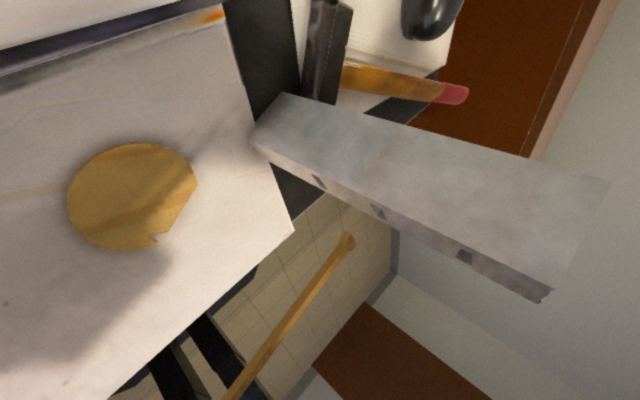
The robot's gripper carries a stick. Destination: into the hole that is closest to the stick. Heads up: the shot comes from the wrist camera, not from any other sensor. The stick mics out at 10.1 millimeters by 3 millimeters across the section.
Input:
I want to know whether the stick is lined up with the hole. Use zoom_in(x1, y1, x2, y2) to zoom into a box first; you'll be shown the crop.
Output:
zoom_in(280, 170, 430, 320)
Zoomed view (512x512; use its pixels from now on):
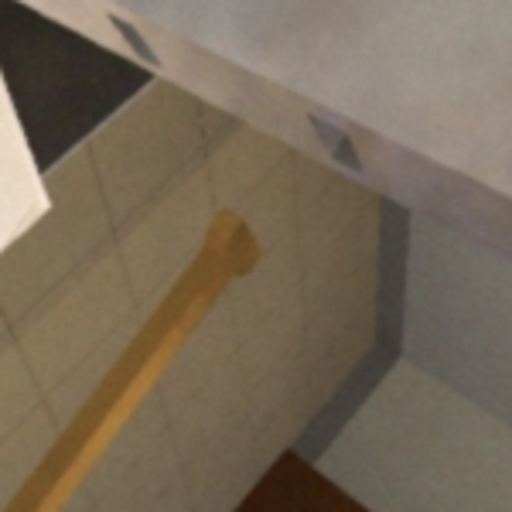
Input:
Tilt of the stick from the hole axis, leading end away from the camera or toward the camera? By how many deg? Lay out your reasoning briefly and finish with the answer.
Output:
If it were straight, the stick would be seen about 82° from end-on
It's seen about 78° from end-on
Its rear end leans 82 - 78 = 4° toward the camera, so its leading end points away from the camera
Answer: Away, 4 degrees
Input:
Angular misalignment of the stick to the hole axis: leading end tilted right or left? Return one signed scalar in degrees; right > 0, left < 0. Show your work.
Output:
Leading end at [244, 230]
30 mm back along its center line: [88, 439]
If it were straight, that would be at [93, 441]
The difference has a component of 5.3 px left
At about 8.93 px/mm, that's 5.3 / 8.93 = 0.6 mm
Its rear end leans asin(0.6 / 30) = 1° that way, so its leading end points right
Answer: 1
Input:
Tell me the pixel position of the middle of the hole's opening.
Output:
[337, 145]
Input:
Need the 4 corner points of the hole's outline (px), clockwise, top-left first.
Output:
[304, 110], [345, 131], [368, 177], [330, 157]
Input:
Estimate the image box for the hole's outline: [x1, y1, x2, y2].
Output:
[304, 110, 368, 177]
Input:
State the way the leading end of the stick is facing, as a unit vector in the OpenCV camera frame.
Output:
[0.61, -0.75, 0.24]
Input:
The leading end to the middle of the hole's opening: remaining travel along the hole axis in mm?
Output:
15.4 mm
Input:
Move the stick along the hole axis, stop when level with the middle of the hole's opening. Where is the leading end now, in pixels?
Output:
[316, 129]
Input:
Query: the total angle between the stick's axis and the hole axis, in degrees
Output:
4 degrees
